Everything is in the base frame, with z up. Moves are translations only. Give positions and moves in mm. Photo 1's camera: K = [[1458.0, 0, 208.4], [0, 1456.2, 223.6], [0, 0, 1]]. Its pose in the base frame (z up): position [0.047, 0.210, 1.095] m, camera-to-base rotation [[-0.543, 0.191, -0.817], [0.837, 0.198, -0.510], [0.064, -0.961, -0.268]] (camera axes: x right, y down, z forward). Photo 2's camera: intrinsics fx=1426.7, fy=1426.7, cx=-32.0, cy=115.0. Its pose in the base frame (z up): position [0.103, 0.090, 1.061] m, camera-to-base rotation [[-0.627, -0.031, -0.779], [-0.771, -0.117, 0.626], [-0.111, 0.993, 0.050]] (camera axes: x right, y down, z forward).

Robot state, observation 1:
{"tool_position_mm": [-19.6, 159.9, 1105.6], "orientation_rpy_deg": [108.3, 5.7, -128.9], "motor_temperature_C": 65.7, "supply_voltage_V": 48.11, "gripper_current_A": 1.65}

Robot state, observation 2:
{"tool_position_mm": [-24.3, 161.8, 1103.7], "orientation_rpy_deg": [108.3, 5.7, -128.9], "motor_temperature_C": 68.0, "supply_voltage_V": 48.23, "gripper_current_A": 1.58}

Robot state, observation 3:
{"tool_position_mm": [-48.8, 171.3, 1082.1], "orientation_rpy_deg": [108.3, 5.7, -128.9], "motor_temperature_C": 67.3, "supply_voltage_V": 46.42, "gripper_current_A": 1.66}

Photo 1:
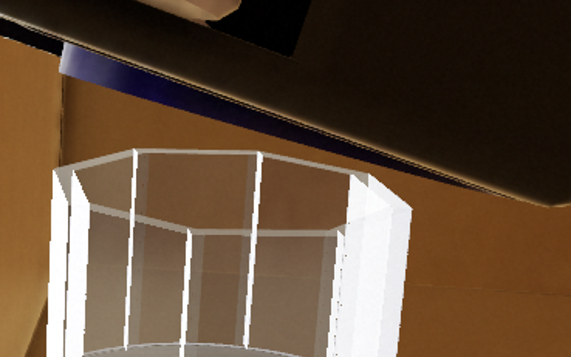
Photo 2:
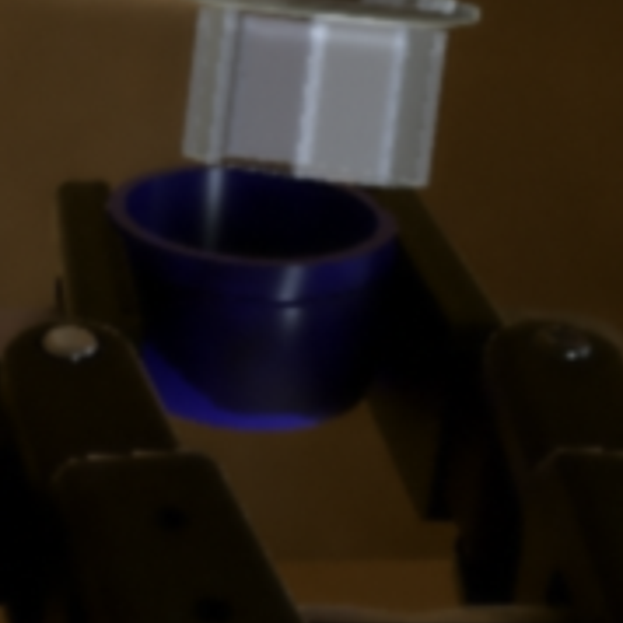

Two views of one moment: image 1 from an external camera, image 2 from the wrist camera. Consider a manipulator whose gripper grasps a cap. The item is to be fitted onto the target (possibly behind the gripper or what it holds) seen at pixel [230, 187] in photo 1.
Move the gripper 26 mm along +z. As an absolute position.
[-48.8, 171.3, 1108.1]
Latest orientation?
[108.3, 5.7, -128.9]
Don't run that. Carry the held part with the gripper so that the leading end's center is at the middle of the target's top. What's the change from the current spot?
[-1.8, -4.6, -5.0]
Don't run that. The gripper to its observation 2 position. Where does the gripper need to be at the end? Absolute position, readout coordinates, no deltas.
[-24.3, 161.8, 1103.7]
